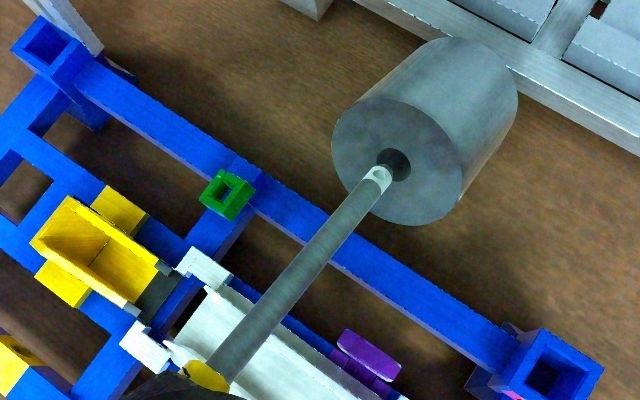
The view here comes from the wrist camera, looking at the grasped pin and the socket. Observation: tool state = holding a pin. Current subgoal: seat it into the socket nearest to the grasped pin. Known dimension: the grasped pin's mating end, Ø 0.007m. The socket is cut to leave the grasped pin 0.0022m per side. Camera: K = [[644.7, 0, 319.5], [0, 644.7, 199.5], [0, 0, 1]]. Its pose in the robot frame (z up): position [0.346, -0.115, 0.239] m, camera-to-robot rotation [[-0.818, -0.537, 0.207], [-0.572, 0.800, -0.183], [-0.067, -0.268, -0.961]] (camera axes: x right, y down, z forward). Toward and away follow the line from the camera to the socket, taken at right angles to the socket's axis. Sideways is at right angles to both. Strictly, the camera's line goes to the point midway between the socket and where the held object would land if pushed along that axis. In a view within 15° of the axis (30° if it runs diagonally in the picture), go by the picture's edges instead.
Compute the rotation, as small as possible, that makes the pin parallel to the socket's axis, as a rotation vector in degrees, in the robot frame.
[2, 1, -1]
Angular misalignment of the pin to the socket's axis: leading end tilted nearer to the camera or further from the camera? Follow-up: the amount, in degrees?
1.1 degrees nearer
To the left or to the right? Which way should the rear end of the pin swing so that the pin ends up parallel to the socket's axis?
left
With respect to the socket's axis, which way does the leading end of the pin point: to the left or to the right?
left
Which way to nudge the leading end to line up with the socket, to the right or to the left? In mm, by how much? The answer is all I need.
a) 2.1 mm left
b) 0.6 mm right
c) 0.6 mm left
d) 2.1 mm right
b
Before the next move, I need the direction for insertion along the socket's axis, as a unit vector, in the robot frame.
[0.00, -0.82, -0.57]
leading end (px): x=385, y=170
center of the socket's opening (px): x=393, y=165
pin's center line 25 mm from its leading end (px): x=346, y=217
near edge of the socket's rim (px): x=403, y=153
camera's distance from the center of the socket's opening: 19.4 cm
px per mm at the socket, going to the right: 3.4
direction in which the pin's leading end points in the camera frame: [0.49, -0.54, 0.68]
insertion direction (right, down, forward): [0.51, -0.51, 0.70]
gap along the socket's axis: 4.1 mm
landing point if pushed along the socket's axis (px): x=391, y=163
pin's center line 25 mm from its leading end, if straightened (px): x=344, y=214
